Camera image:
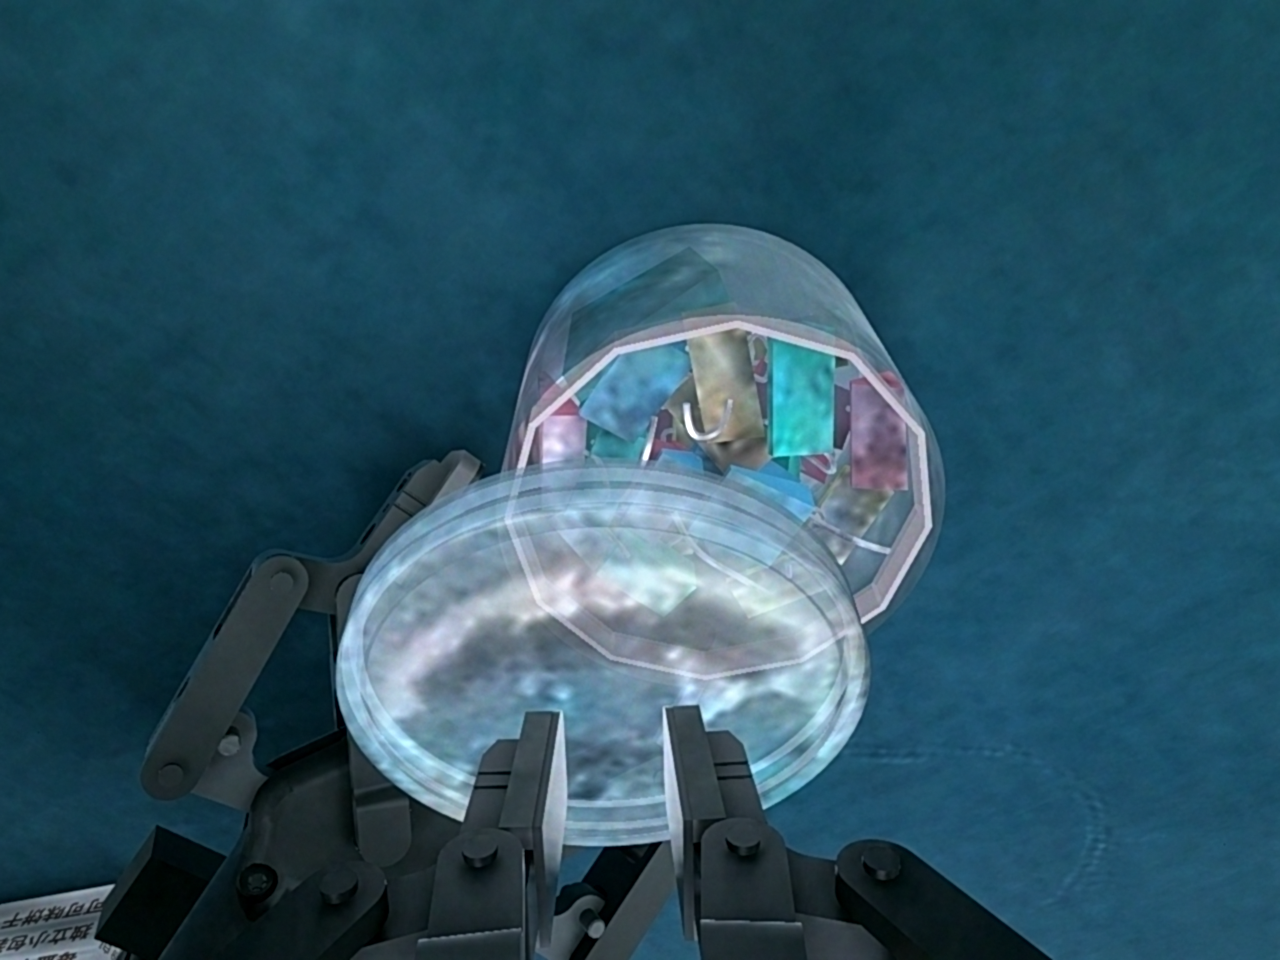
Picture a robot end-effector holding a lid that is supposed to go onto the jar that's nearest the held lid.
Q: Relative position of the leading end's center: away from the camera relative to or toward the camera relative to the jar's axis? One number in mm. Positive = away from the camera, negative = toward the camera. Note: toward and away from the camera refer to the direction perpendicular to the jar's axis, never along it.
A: 13.7
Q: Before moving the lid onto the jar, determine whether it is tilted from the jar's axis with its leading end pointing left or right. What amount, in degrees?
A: 1.0° left
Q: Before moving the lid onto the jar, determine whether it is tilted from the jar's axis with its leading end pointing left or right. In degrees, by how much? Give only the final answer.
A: 1.0° left
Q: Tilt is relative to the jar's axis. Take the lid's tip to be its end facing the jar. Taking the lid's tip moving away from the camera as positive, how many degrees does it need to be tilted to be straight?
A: 6.6°
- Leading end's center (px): [606, 657]
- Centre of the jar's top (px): [719, 522]
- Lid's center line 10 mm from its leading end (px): [606, 697]
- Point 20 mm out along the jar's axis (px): [728, 579]
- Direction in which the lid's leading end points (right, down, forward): [-0.03, -0.62, 0.78]
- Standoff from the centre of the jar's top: 25.9 mm
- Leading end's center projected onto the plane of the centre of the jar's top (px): [608, 578]
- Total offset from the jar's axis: 28.9 mm
